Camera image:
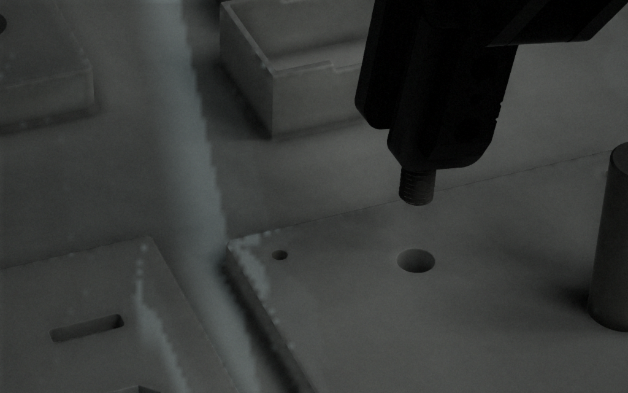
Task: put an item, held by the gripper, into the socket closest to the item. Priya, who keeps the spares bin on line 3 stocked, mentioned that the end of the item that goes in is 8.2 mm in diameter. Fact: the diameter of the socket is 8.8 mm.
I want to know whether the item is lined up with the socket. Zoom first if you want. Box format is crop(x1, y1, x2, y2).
crop(340, 150, 490, 300)
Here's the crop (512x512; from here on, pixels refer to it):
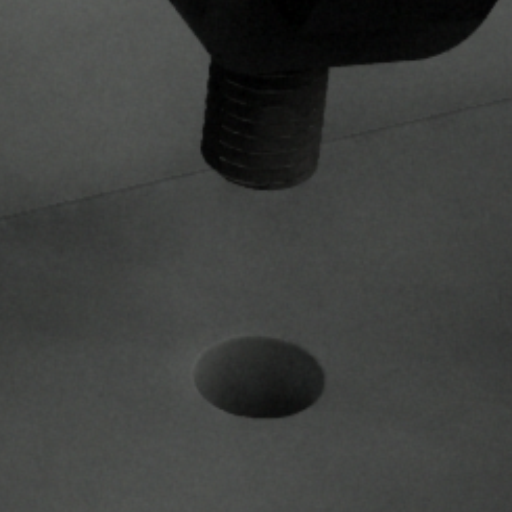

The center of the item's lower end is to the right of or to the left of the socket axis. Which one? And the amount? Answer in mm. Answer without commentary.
left, 1.2 mm

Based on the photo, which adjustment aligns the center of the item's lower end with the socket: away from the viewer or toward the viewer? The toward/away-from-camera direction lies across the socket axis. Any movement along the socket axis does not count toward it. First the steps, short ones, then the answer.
Bottom at (259, 158), socket at (258, 376)
Gap along the axis ≈ 13.8 mm
Pushed straight in, it lands at (246, 314)
Its miss has a component of 60.2 px away from the viewer
Scale that way ≈ 8.97 px/mm
Offset = 60.2 / 8.97 = 6.7 mm
So: toward

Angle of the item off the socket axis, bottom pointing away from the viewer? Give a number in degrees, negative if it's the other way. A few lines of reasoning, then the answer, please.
Bottom at (259, 158)
10 mm back along its center line: (272, 39)
If it were straight, that would be at (268, 41)
The difference has a component of 2.4 px away from the viewer
At about 8.66 px/mm, that's 2.4 / 8.66 = 0.3 mm
Its top leans asin(0.3 / 10) = 2° that way, so its bottom points toward the viewer
So: -2
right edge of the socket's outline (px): (323, 381)
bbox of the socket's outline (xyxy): [194, 335, 322, 416]
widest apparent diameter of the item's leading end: 119 px
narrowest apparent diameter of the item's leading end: 69 px
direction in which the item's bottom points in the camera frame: [-0.06, 0.81, 0.58]
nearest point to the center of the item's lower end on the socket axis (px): (271, 218)
